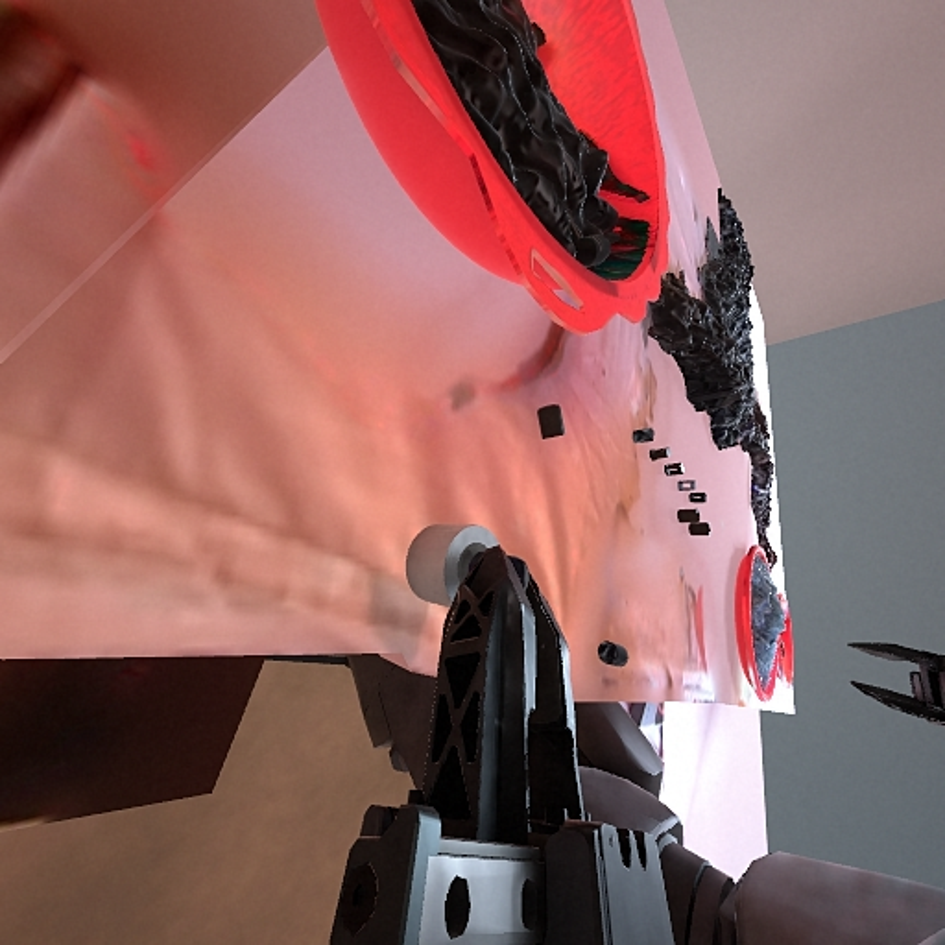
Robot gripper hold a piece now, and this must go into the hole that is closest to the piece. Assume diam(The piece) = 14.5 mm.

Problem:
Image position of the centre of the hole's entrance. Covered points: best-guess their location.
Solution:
[475, 567]

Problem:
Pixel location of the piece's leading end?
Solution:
[481, 569]

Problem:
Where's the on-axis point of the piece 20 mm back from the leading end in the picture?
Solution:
[521, 578]

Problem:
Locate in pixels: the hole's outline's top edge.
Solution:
[479, 542]

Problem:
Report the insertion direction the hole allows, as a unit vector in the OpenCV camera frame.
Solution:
[-0.70, 0.09, 0.71]

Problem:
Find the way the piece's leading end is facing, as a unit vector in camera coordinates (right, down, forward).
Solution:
[-0.69, 0.03, 0.72]

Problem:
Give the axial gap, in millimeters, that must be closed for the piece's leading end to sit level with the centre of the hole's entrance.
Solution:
6 mm

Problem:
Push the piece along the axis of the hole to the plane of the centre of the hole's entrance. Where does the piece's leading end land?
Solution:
[471, 568]

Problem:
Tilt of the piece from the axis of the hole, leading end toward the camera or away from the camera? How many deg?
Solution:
away, 0.1°

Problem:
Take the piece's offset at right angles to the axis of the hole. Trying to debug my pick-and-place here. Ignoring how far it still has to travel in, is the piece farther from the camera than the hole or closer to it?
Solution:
Closer

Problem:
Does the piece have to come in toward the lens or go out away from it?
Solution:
out
